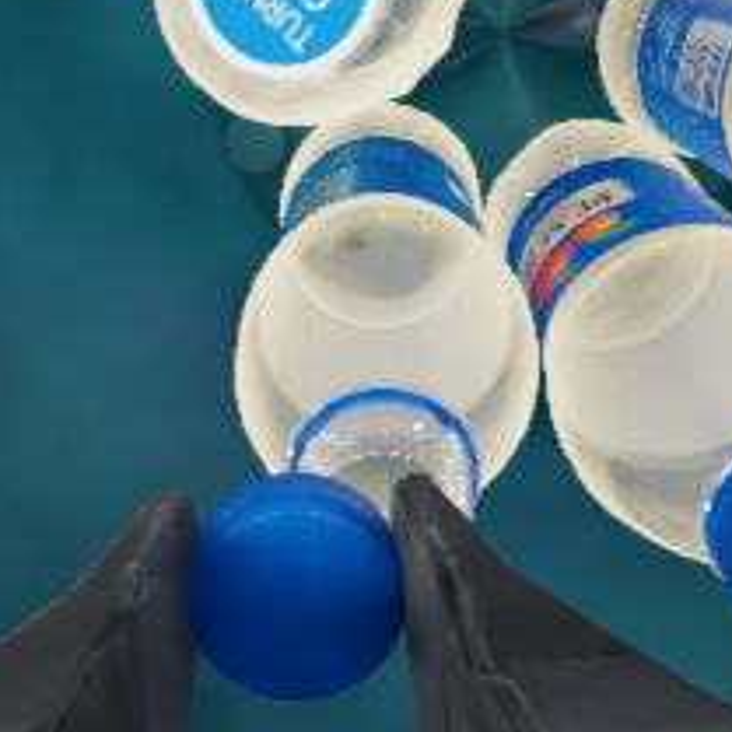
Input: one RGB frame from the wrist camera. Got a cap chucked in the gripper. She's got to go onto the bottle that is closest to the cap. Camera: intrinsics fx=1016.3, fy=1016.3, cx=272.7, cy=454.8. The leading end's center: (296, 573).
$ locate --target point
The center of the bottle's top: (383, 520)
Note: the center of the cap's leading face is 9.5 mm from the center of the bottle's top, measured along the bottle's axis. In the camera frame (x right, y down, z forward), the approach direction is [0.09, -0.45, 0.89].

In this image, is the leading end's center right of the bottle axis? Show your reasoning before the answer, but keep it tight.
Leading end at (296, 573), bottle at (383, 520)
Gap along the axis ≈ 9.5 mm
Pushed straight on, it lands at (300, 539)
Its miss has a component of 81.6 px left
Scale that way ≈ 6.6 px/mm
Offset = 81.6 / 6.6 = 12.4 mm
Final answer: no
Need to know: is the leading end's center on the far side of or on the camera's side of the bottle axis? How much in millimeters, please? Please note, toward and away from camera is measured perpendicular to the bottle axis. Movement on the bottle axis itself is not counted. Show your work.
Leading end at (296, 573), bottle at (383, 520)
Gap along the axis ≈ 9.5 mm
Pushed straight on, it lands at (300, 539)
Its miss has a component of 23.6 px away from the camera
Scale that way ≈ 5.66 px/mm
Offset = 23.6 / 5.66 = 4.2 mm
Final answer: 4.2 mm to the far side
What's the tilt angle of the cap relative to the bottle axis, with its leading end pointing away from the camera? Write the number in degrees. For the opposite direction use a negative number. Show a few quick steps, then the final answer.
If it were straight, the cap would be seen about 34° from end-on
It's seen about 19° from end-on
Its back end leans 34 - 19 = 15° towards the camera, so its leading end points away from the camera
Final answer: +15
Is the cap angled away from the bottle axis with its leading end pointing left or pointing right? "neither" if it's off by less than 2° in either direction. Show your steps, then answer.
Leading end at (296, 573)
10 mm back along its center line: (296, 598)
If it were straight, that would be at (291, 613)
The difference has a component of 4.8 px right
At about 7.36 px/mm, that's 4.8 / 7.36 = 0.7 mm
Its back end leans asin(0.7 / 10) = 4° that way, so its leading end points left
Final answer: left
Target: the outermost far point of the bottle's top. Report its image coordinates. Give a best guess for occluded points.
(378, 589)
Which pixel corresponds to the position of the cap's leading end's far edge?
(293, 670)
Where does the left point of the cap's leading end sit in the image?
(191, 568)
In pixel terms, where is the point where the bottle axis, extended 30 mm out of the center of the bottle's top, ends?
(385, 642)
